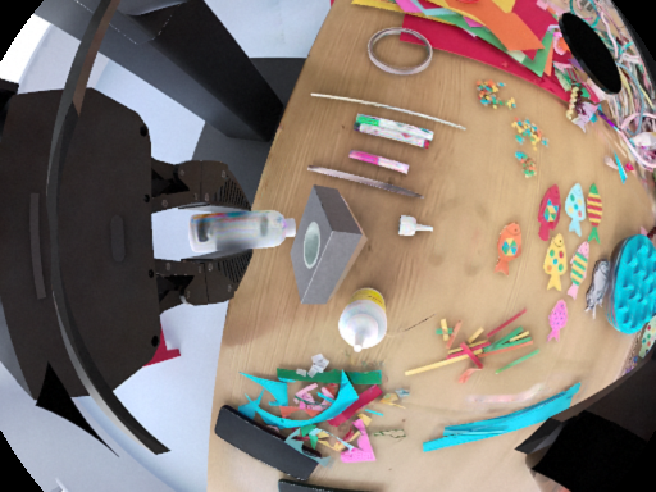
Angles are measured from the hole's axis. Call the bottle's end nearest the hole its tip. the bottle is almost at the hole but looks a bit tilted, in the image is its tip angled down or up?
its tip is angled up.
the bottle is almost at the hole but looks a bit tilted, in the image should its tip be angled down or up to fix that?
its tip should be angled down.
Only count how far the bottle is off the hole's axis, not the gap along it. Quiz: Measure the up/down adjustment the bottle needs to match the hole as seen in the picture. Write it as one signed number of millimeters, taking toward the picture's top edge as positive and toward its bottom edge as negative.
-13.1 mm
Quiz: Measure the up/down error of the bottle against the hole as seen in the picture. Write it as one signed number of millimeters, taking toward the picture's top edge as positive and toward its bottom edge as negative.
+13.1 mm
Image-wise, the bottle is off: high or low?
High
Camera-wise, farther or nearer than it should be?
Farther
